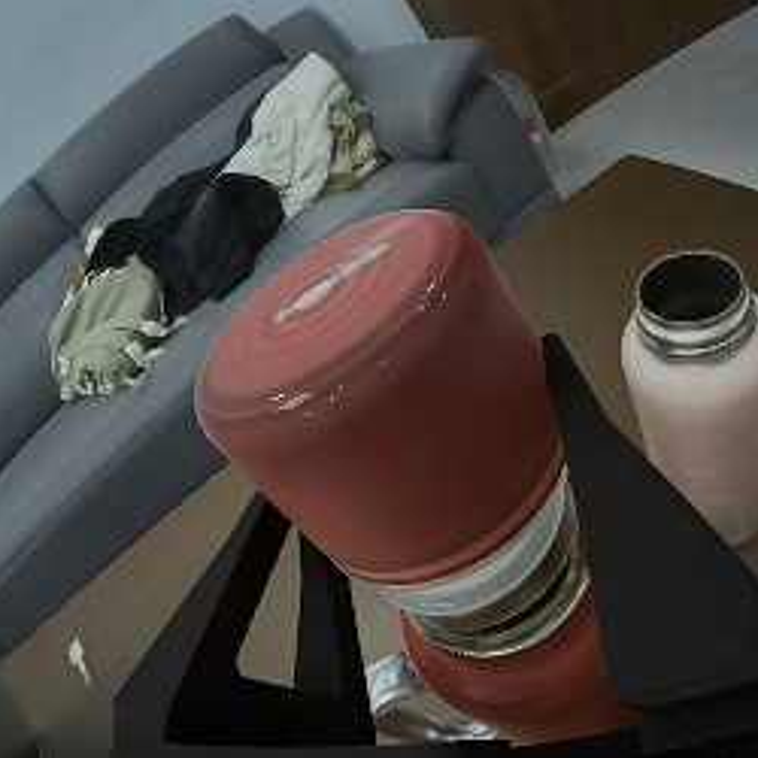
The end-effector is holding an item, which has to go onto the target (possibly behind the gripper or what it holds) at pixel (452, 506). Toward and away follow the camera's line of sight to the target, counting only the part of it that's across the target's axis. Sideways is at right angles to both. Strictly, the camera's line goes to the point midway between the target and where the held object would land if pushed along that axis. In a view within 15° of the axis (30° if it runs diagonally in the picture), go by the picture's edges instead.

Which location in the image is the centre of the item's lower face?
(437, 463)
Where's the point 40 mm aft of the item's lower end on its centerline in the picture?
(341, 331)
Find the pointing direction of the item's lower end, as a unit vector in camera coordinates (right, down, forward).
[0.51, 0.64, 0.58]
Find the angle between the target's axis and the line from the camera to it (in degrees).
40.0 degrees
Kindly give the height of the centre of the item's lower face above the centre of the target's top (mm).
8.5 mm
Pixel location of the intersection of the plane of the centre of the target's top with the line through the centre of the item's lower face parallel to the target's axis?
(453, 483)
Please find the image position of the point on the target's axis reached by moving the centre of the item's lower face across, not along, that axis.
(436, 487)
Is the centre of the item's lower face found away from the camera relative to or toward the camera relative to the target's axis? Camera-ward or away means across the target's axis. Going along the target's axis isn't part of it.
Away
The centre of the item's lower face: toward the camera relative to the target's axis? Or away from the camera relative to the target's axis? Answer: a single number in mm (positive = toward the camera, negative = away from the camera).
-5.3
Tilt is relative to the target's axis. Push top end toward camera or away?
toward
